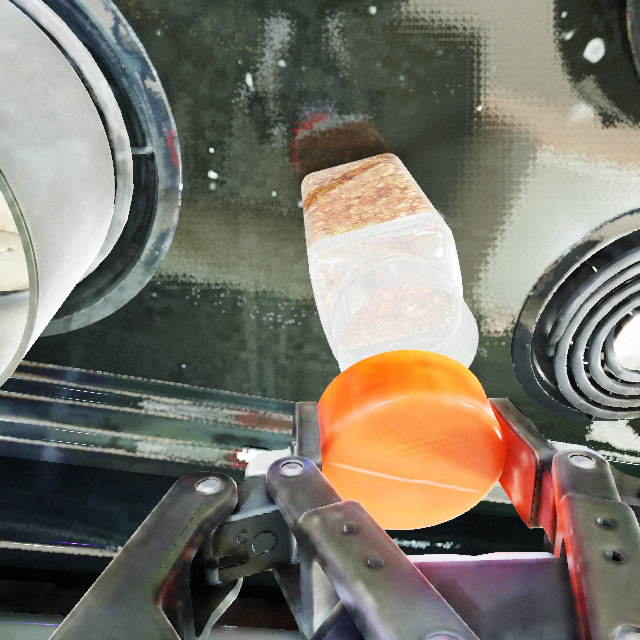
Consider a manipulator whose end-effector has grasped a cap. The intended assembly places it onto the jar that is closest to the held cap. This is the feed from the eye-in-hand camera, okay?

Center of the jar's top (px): [408, 349]
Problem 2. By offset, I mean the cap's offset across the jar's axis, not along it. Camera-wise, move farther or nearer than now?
Nearer
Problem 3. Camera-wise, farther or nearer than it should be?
Farther
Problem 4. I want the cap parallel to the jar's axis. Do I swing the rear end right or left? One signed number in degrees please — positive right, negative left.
1
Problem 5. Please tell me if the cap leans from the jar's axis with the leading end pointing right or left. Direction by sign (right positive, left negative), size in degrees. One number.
1
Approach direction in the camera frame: [-0.06, -0.53, 0.85]
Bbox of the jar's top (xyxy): [337, 287, 478, 403]
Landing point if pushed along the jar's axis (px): [386, 373]
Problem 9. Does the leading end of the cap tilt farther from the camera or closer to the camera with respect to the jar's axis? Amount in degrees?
1° farther
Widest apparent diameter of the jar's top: 144 px
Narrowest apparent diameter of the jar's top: 113 px
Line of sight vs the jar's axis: 38°
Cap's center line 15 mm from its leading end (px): [408, 453]
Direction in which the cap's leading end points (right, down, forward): [-0.04, -0.52, 0.85]
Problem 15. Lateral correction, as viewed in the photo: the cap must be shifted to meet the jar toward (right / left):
Right
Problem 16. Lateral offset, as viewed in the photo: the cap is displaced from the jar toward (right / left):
Left
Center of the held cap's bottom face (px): [399, 419]
